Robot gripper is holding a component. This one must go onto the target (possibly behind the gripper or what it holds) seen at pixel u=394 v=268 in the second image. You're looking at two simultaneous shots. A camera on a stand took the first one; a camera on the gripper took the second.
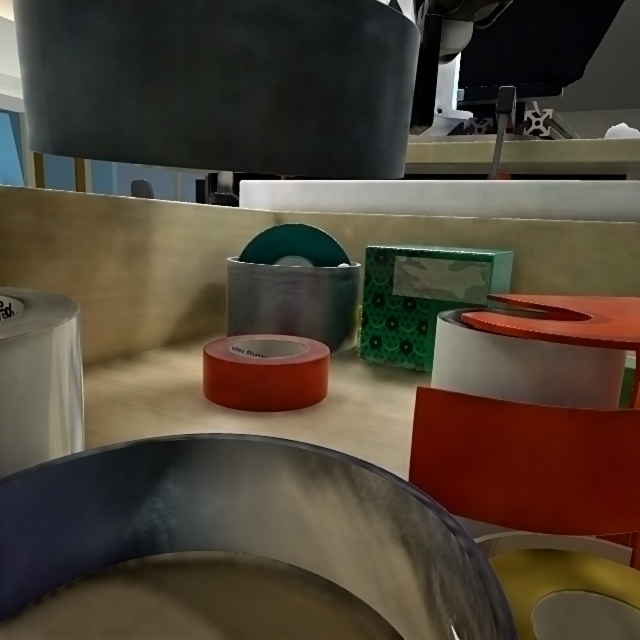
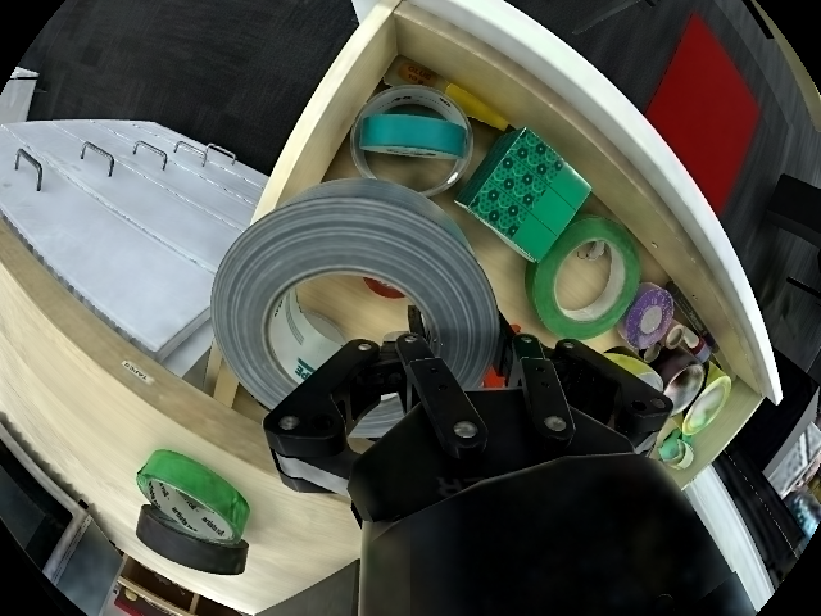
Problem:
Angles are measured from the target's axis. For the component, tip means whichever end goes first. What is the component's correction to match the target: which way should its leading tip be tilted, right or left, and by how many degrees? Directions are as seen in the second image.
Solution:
Right, 3 degrees
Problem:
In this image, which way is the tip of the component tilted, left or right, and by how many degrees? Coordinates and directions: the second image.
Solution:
Left, 3 degrees
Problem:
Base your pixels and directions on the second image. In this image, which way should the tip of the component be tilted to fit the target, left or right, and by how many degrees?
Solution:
Right, 3 degrees
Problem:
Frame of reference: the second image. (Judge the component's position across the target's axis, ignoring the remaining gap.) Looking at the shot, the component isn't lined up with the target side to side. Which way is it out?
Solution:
Left
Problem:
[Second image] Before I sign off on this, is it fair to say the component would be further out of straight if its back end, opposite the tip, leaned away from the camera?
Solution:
Yes
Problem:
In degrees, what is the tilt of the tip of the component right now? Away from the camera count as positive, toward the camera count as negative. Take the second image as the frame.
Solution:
-7°
